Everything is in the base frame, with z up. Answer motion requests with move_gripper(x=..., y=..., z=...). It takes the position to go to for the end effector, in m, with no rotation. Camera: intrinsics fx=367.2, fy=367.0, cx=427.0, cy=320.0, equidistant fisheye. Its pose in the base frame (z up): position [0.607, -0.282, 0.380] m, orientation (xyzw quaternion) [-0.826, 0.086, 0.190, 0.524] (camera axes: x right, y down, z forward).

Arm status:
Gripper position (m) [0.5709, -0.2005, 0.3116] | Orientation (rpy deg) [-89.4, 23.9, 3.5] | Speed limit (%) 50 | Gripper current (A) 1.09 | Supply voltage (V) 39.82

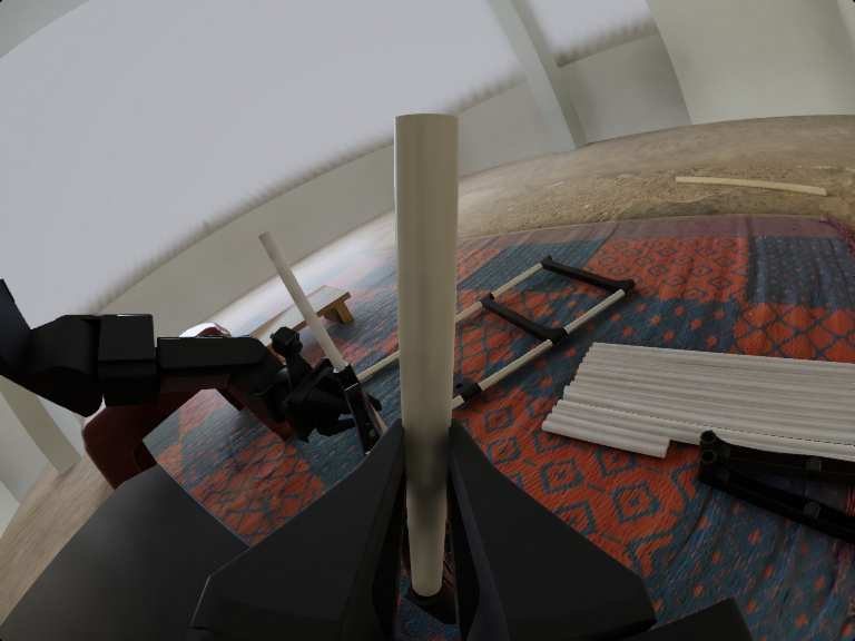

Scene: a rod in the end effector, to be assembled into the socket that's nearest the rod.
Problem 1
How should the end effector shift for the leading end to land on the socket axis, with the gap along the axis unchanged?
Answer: move_gripper(x=0.5675, y=-0.2000, z=0.3116)
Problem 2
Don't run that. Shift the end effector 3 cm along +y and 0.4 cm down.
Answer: move_gripper(x=0.5709, y=-0.1705, z=0.3076)
